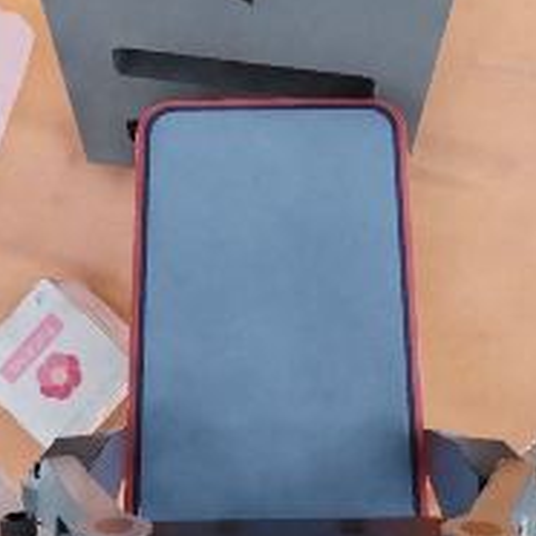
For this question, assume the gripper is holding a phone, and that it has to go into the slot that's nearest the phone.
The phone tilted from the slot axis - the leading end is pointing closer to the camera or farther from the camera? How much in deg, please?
10° closer
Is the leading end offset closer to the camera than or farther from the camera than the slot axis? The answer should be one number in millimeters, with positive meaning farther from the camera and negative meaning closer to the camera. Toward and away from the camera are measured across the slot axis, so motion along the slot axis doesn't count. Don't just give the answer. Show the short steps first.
Leading end at [270, 105], slot at [242, 76]
Gap along the axis ≈ 7.5 mm
Pushed straight in, it lands at [274, 85]
Its miss has a component of 2.6 px farther from the camera
Scale that way ≈ 2.23 px/mm
Offset = 2.6 / 2.23 = 1.2 mm
=> 1.2
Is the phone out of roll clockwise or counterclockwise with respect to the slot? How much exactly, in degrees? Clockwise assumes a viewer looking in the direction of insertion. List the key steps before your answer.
Across its leading end, its midline runs from [157, 106] to [383, 104]
Matched to the slot, that would run from [158, 107] to [383, 103]
So it's rolled about 1° clockwise
=> 1° clockwise
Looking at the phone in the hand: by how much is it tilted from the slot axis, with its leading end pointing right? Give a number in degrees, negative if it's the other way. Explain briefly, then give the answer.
Leading end at [270, 105]
50 mm back along its center line: [272, 266]
If it were straight, that would be at [241, 250]
The difference has a component of 35.1 px right
At about 3.64 px/mm, that's 35.1 / 3.64 = 9.6 mm
Its rear end leans asin(9.6 / 50) = 11° that way, so its leading end points left
=> -11
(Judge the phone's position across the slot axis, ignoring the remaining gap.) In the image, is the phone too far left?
No
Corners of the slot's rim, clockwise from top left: [110, 45], [378, 78], [373, 106], [116, 74]
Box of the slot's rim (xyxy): [110, 45, 378, 106]
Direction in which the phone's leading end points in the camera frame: [0.00, -0.96, 0.27]
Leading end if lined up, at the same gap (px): [238, 95]
